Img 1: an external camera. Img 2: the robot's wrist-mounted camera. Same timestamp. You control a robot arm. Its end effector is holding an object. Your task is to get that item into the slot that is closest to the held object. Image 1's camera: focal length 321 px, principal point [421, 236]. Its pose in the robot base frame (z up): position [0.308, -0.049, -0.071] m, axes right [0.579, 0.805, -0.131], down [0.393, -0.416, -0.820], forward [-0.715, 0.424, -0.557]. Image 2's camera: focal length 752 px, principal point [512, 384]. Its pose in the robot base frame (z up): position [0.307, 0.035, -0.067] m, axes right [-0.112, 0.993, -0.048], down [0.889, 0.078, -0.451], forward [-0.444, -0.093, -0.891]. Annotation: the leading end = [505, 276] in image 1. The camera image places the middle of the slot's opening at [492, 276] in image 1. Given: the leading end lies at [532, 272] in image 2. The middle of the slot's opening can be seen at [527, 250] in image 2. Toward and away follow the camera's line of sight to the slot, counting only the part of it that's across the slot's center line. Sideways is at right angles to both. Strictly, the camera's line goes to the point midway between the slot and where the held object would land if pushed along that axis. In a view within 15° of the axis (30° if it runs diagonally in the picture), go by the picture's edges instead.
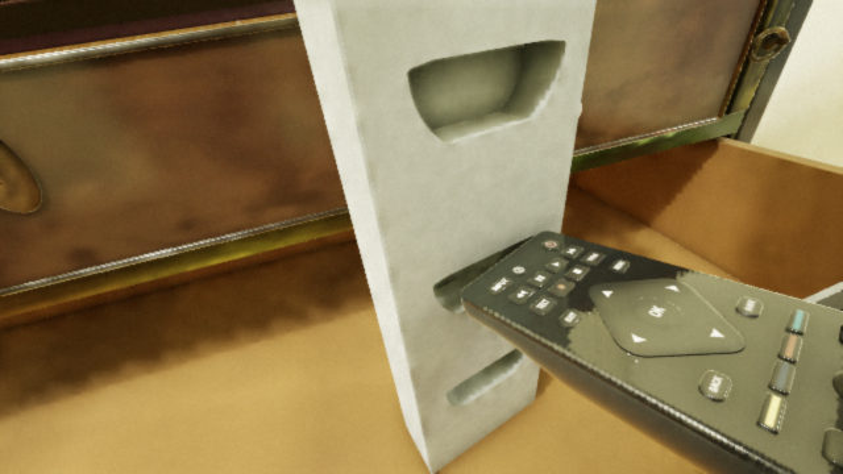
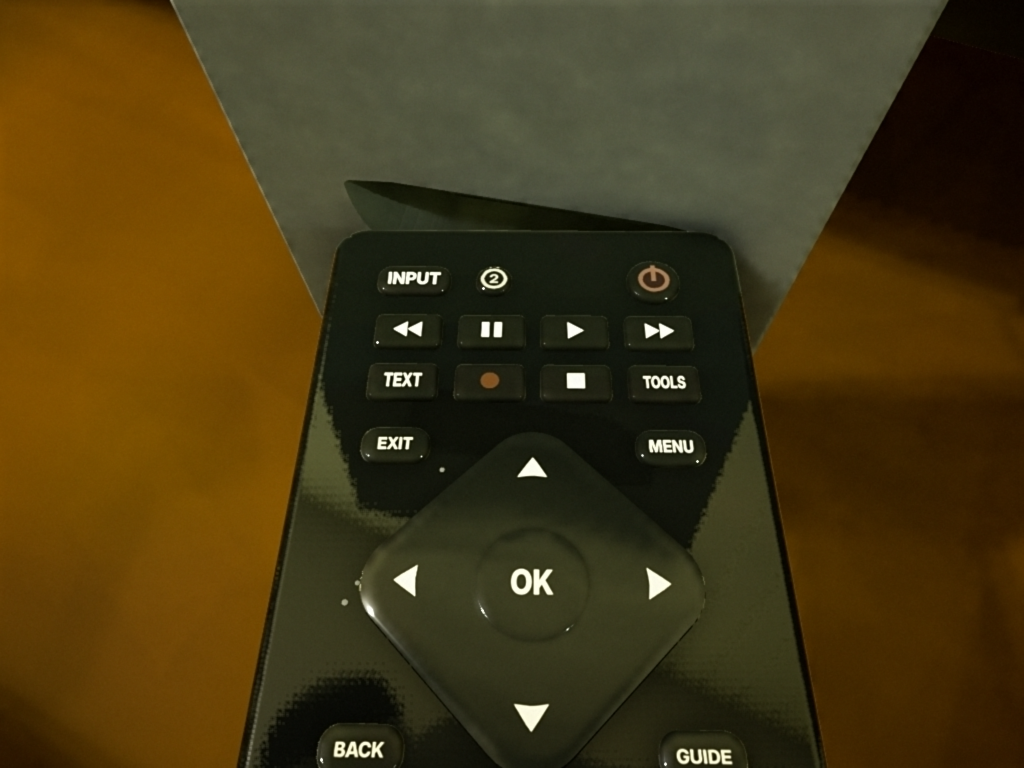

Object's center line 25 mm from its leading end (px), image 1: [564, 302]
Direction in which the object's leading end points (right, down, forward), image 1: [-0.64, -0.27, 0.72]
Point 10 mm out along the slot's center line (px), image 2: [513, 303]
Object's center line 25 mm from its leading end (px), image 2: [532, 416]
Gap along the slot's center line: 5.5 mm
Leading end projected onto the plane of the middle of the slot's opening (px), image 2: [540, 243]
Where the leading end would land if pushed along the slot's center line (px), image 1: [496, 269]
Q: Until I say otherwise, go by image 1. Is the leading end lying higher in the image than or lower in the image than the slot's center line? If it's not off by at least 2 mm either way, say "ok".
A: Higher
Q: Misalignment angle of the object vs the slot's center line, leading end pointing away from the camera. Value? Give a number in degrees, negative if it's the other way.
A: -2
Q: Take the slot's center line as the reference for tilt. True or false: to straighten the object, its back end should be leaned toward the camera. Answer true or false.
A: true
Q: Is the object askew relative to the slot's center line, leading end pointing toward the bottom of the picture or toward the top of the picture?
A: Down
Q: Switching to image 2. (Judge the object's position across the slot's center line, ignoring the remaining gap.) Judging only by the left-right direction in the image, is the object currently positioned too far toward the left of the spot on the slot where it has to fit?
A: No
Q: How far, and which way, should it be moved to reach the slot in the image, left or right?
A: 1.6 mm left
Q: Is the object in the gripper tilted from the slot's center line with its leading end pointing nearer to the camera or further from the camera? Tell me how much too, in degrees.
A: Further, 8 degrees
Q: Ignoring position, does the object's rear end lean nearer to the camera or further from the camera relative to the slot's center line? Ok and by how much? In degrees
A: Nearer, 8 degrees
